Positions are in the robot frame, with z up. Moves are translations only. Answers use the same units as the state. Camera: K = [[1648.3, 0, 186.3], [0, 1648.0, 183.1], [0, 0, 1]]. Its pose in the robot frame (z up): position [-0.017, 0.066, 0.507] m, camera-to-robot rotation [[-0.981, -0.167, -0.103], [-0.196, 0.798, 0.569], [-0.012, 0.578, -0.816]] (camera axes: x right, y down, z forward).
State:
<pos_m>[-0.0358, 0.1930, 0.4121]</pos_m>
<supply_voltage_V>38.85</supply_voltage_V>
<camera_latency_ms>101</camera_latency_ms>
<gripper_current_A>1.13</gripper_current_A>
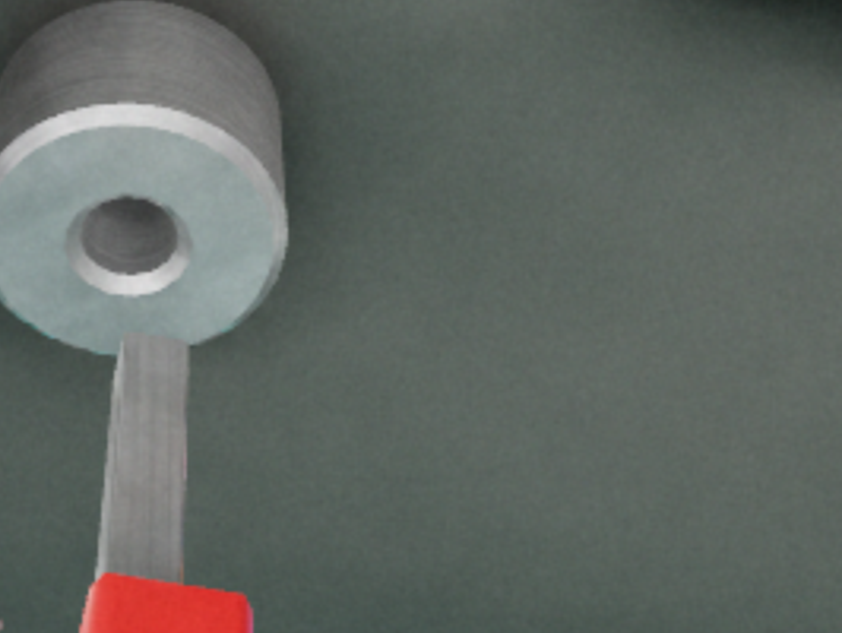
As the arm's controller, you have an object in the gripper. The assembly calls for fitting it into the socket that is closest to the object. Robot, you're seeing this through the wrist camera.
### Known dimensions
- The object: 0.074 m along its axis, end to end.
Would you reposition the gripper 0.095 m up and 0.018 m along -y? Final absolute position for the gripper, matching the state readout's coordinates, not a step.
[-0.0358, 0.1750, 0.5071]
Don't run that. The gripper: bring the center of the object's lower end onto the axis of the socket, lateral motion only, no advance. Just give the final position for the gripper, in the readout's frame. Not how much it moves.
[-0.0328, 0.1989, 0.4121]
